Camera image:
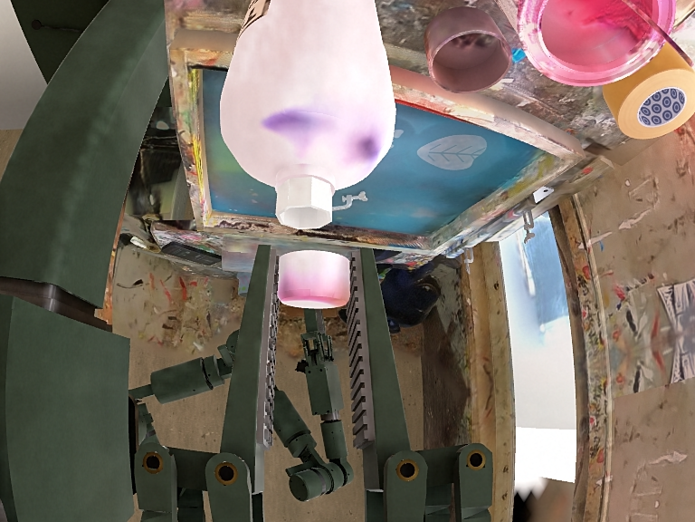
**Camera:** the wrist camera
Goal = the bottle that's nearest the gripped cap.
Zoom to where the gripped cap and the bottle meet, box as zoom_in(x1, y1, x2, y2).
zoom_in(210, 170, 390, 350)
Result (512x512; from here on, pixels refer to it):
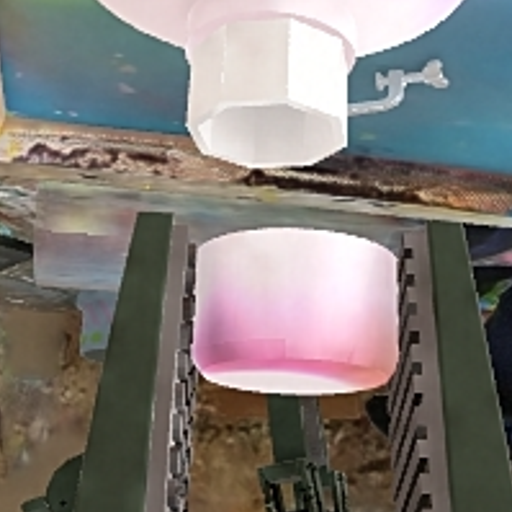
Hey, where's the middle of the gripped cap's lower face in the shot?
(296, 262)
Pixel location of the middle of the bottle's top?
(267, 135)
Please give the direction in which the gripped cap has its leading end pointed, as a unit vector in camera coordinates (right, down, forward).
[-0.01, -0.95, 0.32]
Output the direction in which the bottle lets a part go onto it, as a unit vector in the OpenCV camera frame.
[-0.02, -0.95, 0.32]
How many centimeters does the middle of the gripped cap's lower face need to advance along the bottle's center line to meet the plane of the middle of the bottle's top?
1.7 cm
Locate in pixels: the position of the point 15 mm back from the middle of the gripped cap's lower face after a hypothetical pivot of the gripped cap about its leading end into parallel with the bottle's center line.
(295, 371)
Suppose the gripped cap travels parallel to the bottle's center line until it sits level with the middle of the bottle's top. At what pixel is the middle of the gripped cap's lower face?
(298, 150)
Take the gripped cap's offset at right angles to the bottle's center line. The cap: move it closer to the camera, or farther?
Closer
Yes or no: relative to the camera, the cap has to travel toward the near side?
Yes
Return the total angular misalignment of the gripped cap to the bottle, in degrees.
1°
